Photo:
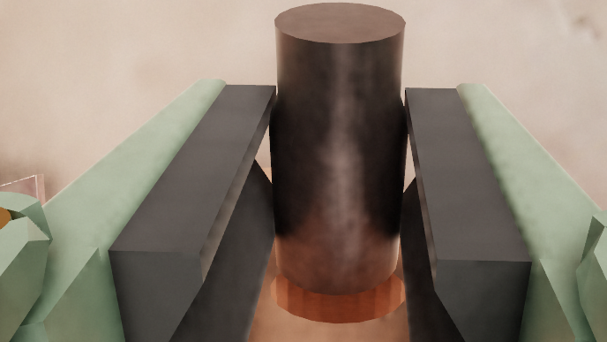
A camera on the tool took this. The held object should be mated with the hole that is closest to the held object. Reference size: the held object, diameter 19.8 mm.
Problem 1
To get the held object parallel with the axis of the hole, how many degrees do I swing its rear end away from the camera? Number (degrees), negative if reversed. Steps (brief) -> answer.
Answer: If it were straight, the held object would be seen about 65° from end-on
It's seen about 52° from end-on
Its rear end leans 65 - 52 = 13° closer to the camera, so its leading end points farther from the camera
So: 13

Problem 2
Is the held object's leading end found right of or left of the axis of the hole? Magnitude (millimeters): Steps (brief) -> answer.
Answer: Leading end at (336, 255), hole at (338, 287)
Gap along the axis ≈ 3.0 mm
Pushed straight in, it lands at (336, 271)
Its miss has a component of 2.1 px left
Scale that way ≈ 6.2 px/mm
Offset = 2.1 / 6.2 = 0.3 mm
So: 0.3 mm left

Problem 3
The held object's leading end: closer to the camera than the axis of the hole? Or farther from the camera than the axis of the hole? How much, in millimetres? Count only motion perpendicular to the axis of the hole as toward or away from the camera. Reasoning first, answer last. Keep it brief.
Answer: Leading end at (336, 255), hole at (338, 287)
Gap along the axis ≈ 3.0 mm
Pushed straight in, it lands at (336, 271)
Its miss has a component of 16.4 px farther from the camera
Scale that way ≈ 2.87 px/mm
Offset = 16.4 / 2.87 = 5.7 mm
So: 5.7 mm farther
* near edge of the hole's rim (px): (337, 323)
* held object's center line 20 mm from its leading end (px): (338, 145)
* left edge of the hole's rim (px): (270, 286)
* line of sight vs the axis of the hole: 62°
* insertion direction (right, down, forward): [-0.02, 0.92, 0.39]
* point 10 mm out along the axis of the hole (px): (339, 229)
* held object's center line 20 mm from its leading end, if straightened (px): (339, 135)
